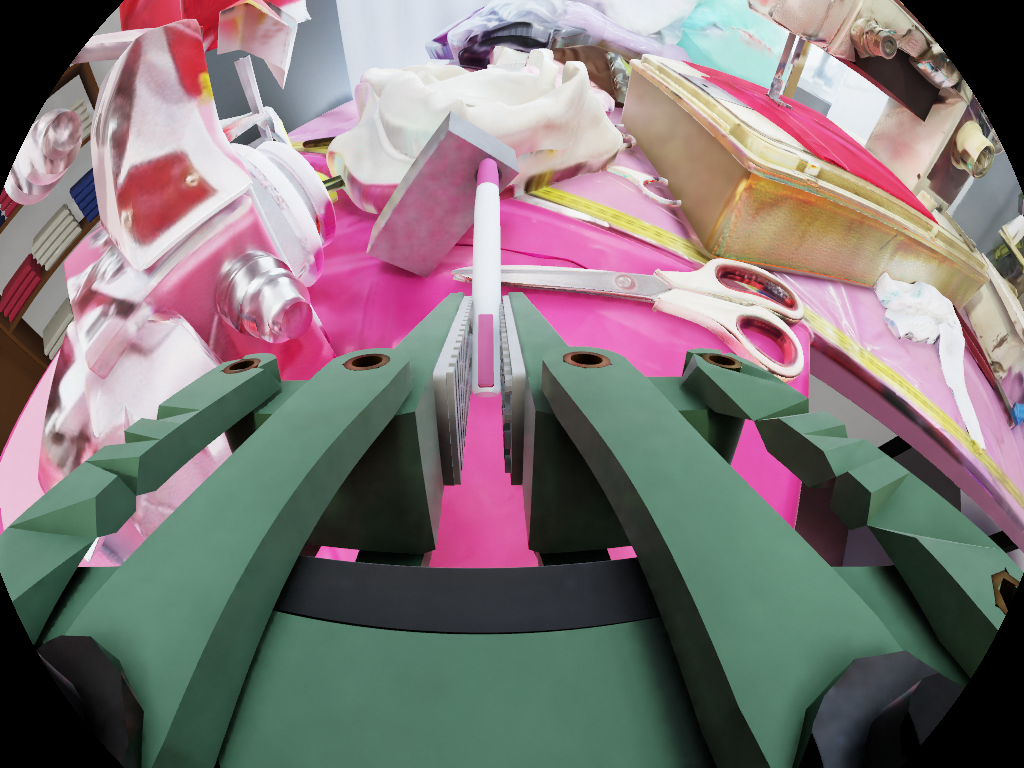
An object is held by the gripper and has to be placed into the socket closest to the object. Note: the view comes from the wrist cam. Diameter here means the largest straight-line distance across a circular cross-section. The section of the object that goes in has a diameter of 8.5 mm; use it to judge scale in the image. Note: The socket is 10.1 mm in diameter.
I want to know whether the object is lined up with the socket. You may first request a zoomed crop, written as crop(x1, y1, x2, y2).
crop(440, 90, 560, 210)
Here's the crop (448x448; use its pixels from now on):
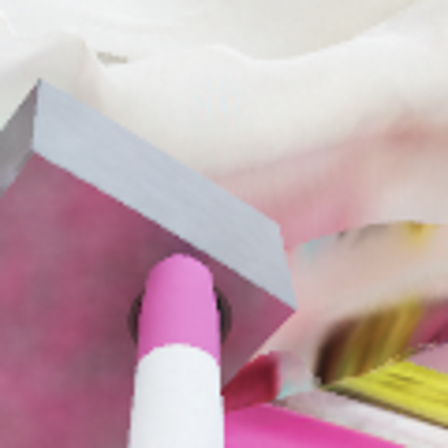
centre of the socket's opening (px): (180, 320)
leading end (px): (179, 268)
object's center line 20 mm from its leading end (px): (177, 394)
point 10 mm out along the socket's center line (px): (184, 364)
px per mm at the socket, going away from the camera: 7.4
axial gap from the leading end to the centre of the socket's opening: 0.6 mm
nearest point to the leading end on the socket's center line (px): (180, 323)
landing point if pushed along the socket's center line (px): (179, 266)
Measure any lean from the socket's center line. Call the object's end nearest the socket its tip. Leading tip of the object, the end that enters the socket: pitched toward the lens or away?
Toward the lens
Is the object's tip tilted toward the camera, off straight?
Yes.
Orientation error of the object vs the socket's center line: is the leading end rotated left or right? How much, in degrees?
right, 4 deg
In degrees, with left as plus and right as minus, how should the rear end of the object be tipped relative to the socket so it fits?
-4°
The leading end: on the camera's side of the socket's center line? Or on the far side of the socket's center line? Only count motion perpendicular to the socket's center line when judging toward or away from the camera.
camera's side
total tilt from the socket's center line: 14 deg
